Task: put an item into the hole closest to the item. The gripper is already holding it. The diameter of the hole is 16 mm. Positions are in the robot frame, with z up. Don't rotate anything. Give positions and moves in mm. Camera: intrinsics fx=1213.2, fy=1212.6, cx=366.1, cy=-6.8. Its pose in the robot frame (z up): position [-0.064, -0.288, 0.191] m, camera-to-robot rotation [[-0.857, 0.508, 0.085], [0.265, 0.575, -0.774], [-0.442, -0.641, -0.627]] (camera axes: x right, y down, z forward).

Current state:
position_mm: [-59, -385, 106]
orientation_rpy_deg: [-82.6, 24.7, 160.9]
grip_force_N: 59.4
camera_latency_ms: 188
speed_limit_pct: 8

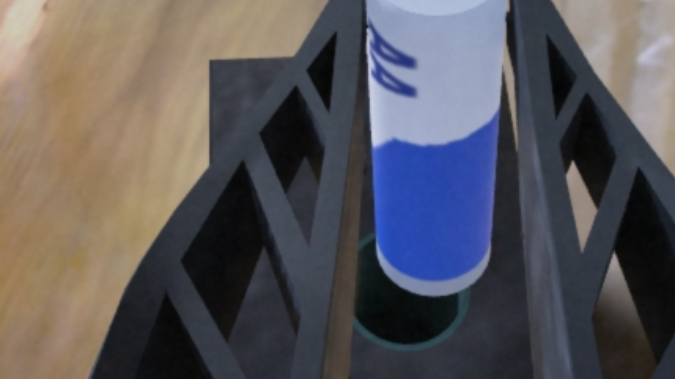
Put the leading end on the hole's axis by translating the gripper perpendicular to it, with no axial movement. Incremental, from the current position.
[2, -1, 1]
